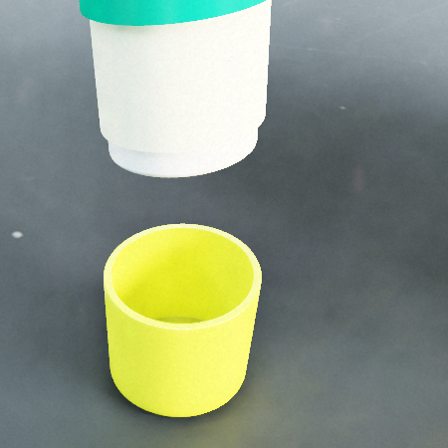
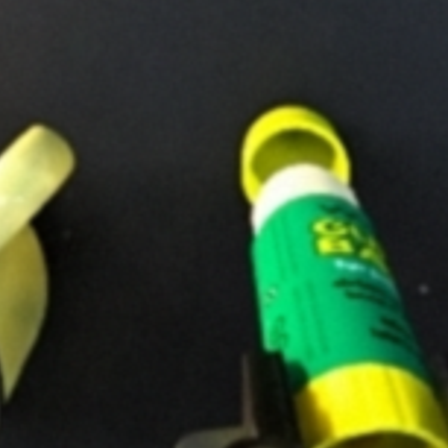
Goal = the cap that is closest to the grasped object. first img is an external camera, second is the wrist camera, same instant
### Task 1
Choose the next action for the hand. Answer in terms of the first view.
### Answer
Swing the grasped object's back end 3.7 degrees to the right and 9.6 degrees toward the viewer, pivoting on its leading end. Move the grasped object 1.0 mm to the right and 2.7 mm toward the viewer. Then push it straight in.
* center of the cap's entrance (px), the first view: x=181, y=272
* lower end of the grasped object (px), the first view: x=181, y=146
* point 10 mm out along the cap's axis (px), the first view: x=183, y=232
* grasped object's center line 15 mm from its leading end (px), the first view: x=179, y=55
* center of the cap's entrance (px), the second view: x=295, y=174
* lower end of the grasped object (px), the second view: x=303, y=207
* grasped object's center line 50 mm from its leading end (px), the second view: x=328, y=305
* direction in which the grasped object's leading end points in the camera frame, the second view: [-0.04, -0.51, 0.86]
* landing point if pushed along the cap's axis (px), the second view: x=298, y=183
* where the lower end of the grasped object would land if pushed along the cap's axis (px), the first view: x=176, y=263

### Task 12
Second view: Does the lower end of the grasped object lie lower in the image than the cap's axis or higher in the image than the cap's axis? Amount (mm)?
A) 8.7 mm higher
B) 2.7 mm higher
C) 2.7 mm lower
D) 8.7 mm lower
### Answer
C

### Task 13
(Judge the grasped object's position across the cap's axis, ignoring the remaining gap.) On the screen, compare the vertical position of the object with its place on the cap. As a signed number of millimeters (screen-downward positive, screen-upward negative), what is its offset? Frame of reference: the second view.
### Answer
+2.7 mm
